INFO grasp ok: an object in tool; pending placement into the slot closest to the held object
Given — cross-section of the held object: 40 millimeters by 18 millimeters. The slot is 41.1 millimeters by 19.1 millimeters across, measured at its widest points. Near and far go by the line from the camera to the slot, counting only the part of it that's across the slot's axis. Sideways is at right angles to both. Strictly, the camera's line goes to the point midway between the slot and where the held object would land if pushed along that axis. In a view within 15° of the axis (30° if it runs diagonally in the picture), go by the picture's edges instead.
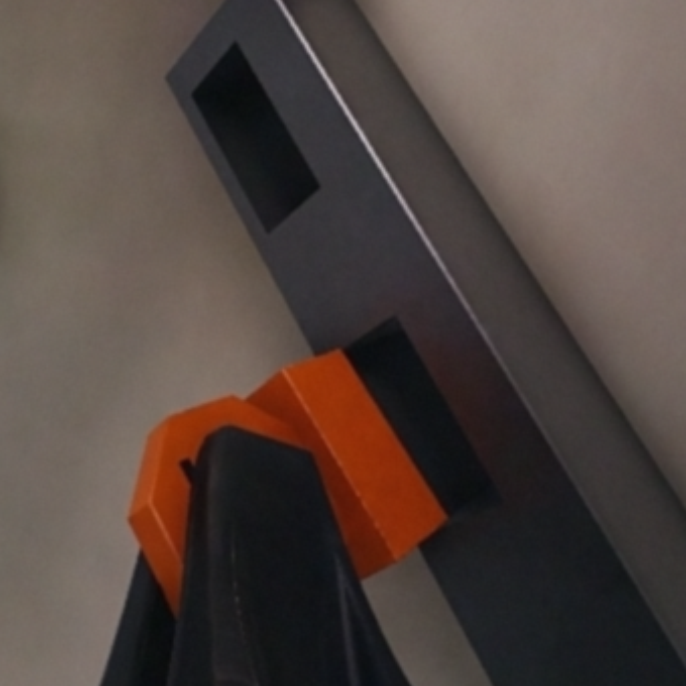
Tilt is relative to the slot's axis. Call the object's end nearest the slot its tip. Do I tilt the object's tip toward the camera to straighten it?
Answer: Yes.
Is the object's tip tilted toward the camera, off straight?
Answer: No.
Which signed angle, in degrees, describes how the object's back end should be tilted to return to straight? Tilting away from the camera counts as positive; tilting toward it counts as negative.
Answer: +4°
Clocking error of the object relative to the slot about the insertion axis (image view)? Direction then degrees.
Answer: CCW 4 deg
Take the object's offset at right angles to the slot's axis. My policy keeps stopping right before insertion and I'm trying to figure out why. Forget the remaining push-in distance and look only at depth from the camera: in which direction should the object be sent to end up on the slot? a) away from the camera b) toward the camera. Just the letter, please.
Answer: b
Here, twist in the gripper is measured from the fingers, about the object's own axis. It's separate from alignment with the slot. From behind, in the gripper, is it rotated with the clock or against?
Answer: against
